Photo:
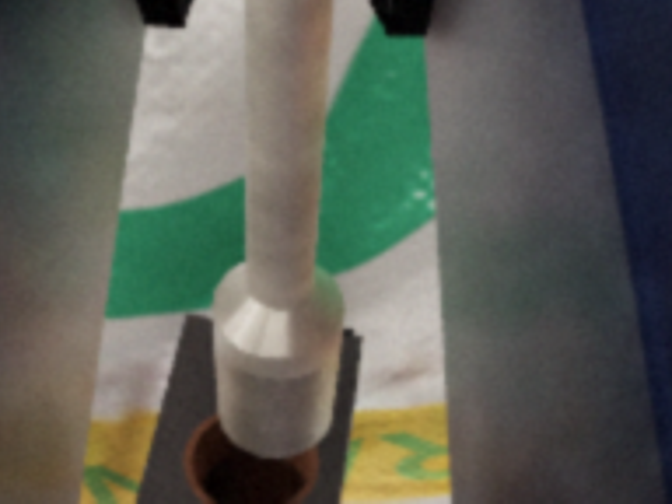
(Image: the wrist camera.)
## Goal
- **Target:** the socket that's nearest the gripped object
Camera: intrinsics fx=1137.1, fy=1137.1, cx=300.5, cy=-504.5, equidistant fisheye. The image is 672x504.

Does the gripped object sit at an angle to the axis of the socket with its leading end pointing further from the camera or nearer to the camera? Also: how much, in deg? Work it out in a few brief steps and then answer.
If it were straight, the gripped object would be seen about 24° from end-on
It's seen about 23° from end-on
Its back end leans 24 - 23 = 1° nearer to the camera, so its leading end points further from the camera
Answer: further, 1°
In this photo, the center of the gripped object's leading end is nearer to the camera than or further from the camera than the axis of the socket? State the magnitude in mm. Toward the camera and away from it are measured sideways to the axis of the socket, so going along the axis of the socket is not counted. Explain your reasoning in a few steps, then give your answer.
Leading end at (275,412), socket at (251,461)
Gap along the axis ≈ 29.8 mm
Pushed straight in, it lands at (276,475)
Its miss has a component of 15.5 px nearer to the camera
Scale that way ≈ 4.92 px/mm
Offset = 15.5 / 4.92 = 3.2 mm
Answer: nearer, 3.2 mm
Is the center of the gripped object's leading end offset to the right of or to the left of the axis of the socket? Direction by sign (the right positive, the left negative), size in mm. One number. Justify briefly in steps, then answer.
Leading end at (275,412), socket at (251,461)
Gap along the axis ≈ 29.8 mm
Pushed straight in, it lands at (276,475)
Its miss has a component of 24.7 px to the right
Scale that way ≈ 5.97 px/mm
Offset = 24.7 / 5.97 = 4.1 mm
Answer: 4.1
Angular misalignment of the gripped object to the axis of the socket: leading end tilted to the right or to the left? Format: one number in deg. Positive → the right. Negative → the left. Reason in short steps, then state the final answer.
Leading end at (275,412)
50 mm back along its center line: (280,256)
If it were straight, that would be at (271,250)
The difference has a component of 8.5 px to the right
At about 8.56 px/mm, that's 8.5 / 8.56 = 1.0 mm
Its back end leans asin(1.0 / 50) = 1° that way, so its leading end points to the left
Answer: -1
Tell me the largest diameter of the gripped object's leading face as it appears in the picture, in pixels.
114 px
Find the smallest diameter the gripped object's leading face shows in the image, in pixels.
93 px
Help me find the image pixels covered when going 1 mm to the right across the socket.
5.9
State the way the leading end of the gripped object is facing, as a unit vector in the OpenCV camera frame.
[-0.03, 0.93, 0.36]
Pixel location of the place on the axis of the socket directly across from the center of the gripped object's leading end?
(246,395)
